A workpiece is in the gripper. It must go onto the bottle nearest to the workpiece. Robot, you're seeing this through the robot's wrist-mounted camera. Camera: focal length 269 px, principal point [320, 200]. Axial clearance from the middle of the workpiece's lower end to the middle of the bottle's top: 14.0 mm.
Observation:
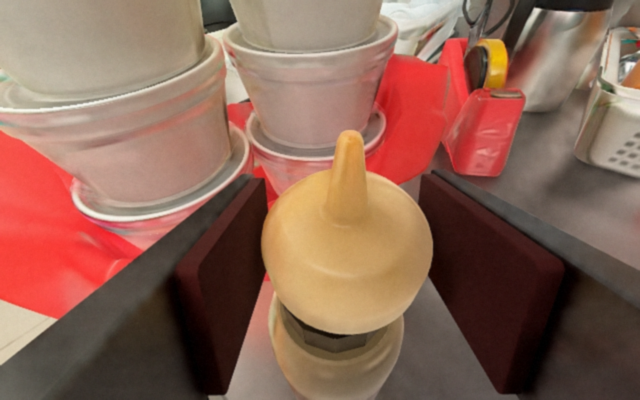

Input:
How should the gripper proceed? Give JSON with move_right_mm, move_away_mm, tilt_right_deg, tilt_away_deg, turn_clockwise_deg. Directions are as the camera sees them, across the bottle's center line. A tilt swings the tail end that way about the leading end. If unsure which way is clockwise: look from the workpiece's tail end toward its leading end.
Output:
{"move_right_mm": -2.3, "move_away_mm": 0.4, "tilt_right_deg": 0, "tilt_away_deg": 4, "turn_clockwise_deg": 0}
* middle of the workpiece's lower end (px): [343, 255]
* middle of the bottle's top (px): [335, 278]
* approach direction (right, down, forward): [0.04, 0.71, 0.71]
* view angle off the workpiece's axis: 29°
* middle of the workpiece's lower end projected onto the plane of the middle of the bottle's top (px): [342, 279]
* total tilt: 4°
